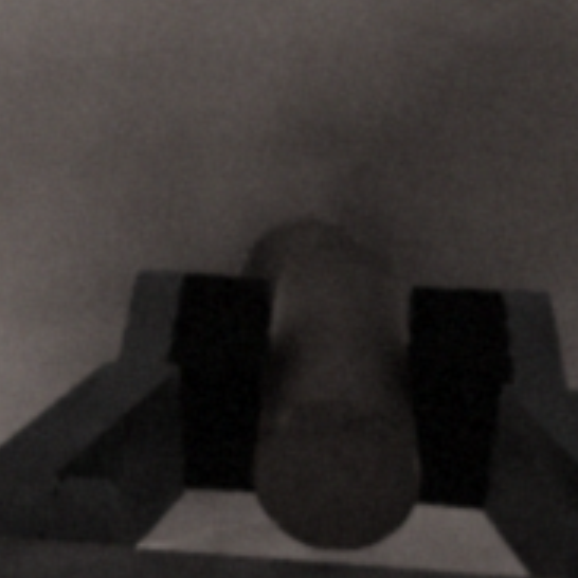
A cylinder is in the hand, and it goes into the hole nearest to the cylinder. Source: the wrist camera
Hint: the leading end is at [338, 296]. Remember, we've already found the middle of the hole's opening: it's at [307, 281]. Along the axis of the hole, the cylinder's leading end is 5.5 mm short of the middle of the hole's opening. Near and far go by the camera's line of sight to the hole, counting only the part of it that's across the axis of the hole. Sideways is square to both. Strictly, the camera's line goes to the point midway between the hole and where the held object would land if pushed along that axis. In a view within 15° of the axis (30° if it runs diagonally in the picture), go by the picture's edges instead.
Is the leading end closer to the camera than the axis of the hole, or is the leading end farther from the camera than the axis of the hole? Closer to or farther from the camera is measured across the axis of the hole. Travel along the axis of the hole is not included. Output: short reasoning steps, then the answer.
Leading end at [338, 296], hole at [307, 281]
Gap along the axis ≈ 5.5 mm
Pushed straight in, it lands at [331, 285]
Its miss has a component of 15.0 px farther from the camera
Scale that way ≈ 7.35 px/mm
Offset = 15.0 / 7.35 = 2.0 mm
So: Farther

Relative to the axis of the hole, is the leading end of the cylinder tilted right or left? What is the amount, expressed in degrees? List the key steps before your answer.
Leading end at [338, 296]
30 mm back along its center line: [337, 393]
If it were straight, that would be at [382, 370]
The difference has a component of 51.3 px left
At about 9.31 px/mm, that's 51.3 / 9.31 = 5.5 mm
Its rear end leans asin(5.5 / 30) = 11° that way, so its leading end points right
So: Right, 11°

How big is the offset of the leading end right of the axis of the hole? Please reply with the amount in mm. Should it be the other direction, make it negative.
2.5

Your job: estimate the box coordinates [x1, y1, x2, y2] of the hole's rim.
[242, 217, 372, 344]

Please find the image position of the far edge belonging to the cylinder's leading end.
[367, 348]

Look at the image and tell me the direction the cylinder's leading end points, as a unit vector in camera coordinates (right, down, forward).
[0.12, -0.25, 0.96]

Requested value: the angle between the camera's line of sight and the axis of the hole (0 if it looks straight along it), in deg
17°

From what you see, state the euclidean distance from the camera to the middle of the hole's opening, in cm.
19.2 cm

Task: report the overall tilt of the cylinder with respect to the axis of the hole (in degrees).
11°
